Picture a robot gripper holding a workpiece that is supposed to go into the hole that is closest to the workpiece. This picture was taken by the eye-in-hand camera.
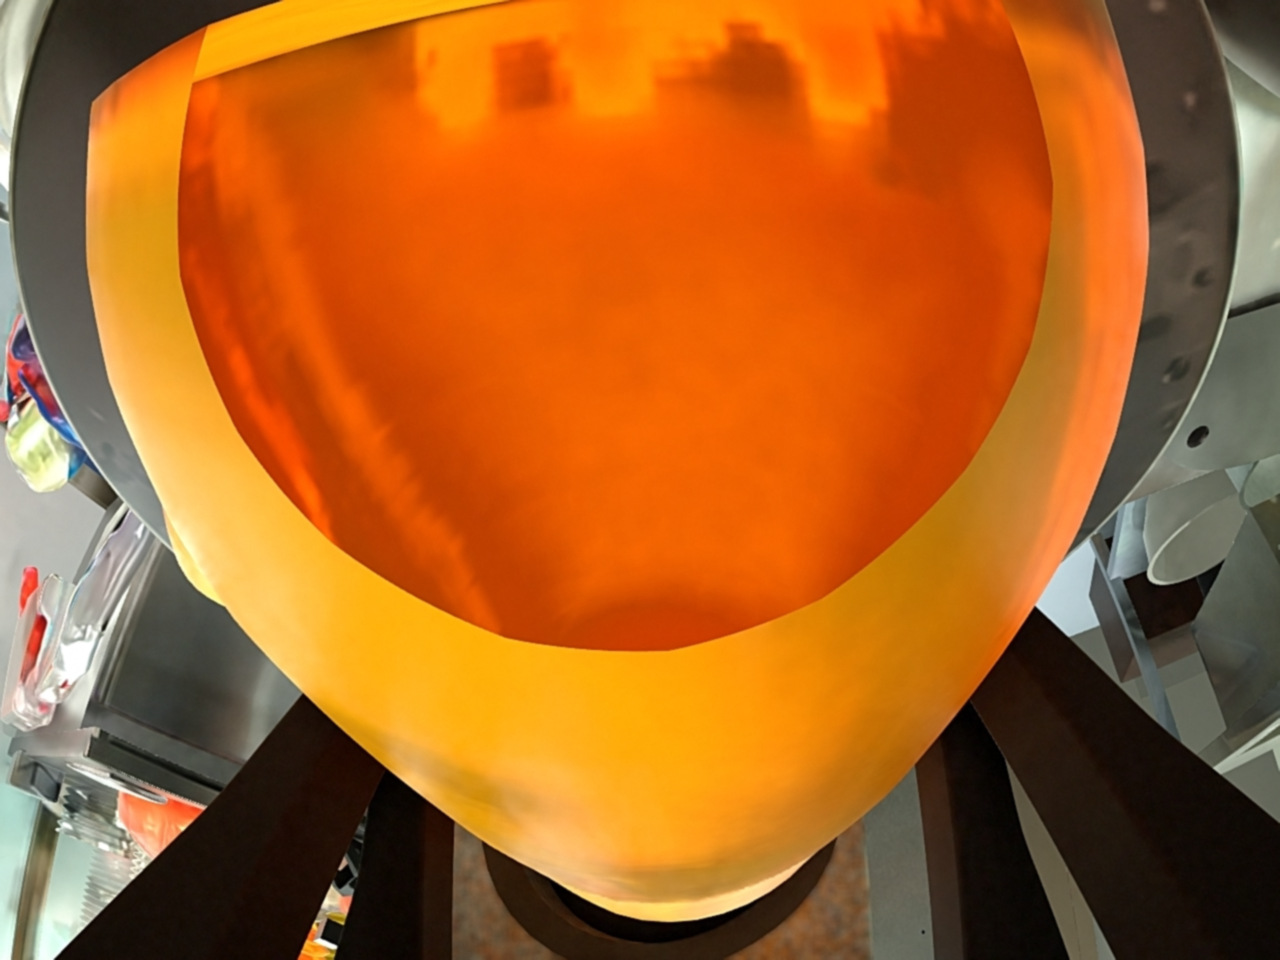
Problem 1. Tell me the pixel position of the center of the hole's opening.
[657, 811]
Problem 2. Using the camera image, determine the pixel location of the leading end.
[686, 783]
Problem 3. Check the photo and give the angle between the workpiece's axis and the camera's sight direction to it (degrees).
22
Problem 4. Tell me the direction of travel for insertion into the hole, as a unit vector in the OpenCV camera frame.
[0.12, 0.64, 0.76]
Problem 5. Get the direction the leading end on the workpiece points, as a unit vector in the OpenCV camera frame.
[0.09, 0.74, 0.66]
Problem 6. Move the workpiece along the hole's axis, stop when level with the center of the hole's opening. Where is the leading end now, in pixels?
[691, 805]
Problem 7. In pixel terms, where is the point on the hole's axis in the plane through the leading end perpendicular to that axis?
[647, 790]
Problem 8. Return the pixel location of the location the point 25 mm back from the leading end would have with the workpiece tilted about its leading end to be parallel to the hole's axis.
[674, 732]
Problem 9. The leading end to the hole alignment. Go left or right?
left
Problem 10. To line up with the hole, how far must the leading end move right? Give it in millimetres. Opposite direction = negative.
-6
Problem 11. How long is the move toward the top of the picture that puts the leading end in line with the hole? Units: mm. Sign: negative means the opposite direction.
-1
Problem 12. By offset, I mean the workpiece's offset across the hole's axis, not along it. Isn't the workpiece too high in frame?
Yes
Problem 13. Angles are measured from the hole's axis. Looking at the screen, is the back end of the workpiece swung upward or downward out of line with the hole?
upward
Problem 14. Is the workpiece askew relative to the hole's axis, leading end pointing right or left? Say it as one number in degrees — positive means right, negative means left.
-1
